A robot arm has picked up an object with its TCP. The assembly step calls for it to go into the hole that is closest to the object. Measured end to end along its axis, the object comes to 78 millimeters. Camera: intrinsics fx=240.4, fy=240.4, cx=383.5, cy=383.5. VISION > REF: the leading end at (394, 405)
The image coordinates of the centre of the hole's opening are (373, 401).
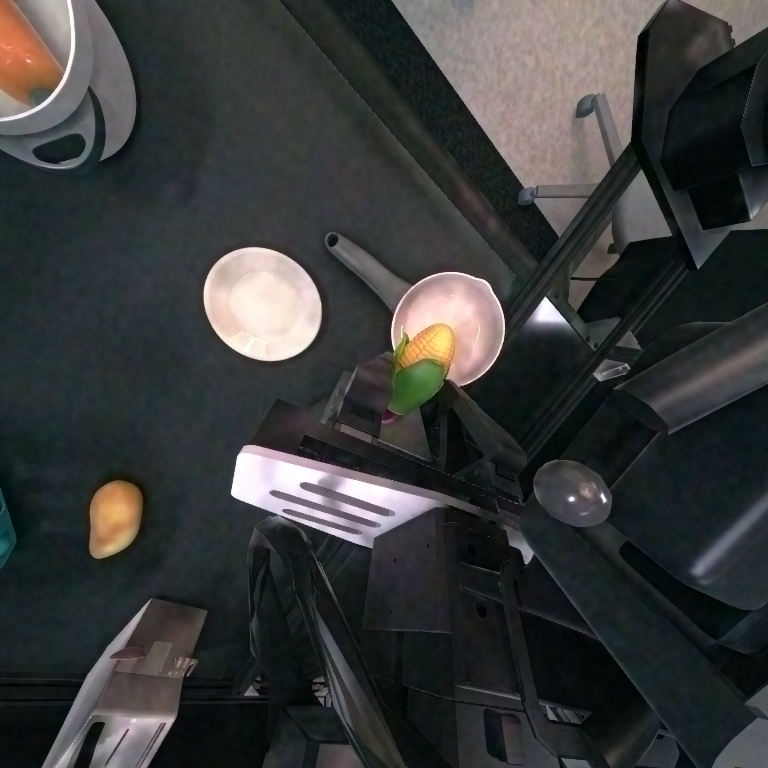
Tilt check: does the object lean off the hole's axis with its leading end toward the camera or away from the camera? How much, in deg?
2° away
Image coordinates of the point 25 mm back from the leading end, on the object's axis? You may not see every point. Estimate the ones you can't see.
(409, 383)
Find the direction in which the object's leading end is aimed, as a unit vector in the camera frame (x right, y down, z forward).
[-0.47, 0.76, 0.44]
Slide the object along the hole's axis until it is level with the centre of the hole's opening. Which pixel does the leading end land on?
(389, 413)
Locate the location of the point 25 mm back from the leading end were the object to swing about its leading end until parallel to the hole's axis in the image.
(409, 382)
